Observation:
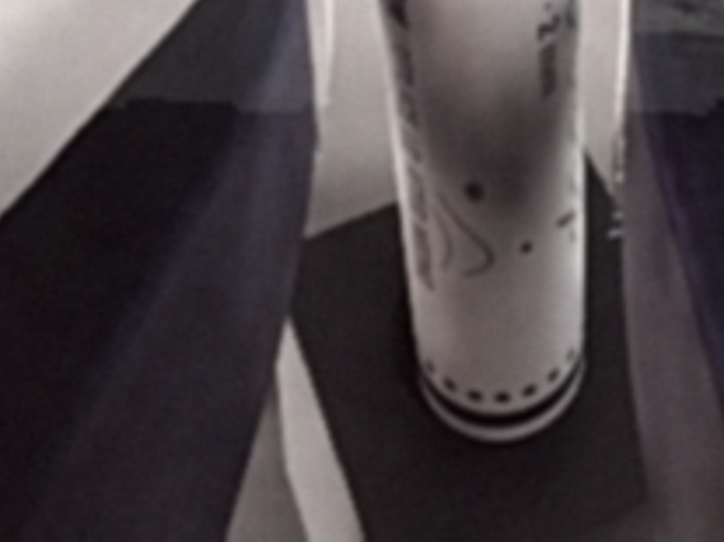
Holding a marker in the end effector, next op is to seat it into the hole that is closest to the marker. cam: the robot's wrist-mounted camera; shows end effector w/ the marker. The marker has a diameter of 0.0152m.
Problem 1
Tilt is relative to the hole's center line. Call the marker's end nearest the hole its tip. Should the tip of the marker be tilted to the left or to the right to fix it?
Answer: The tip should be tilted to the left.

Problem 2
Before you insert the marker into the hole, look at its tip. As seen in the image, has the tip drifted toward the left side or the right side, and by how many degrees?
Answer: The right side, 3 degrees

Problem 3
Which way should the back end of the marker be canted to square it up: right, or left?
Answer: It should be canted right.

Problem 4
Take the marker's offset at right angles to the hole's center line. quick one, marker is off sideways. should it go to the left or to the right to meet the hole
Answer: to the left

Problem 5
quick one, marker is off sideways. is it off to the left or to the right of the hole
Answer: to the right

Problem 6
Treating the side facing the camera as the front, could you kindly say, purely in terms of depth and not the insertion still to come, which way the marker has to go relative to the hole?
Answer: Toward the back
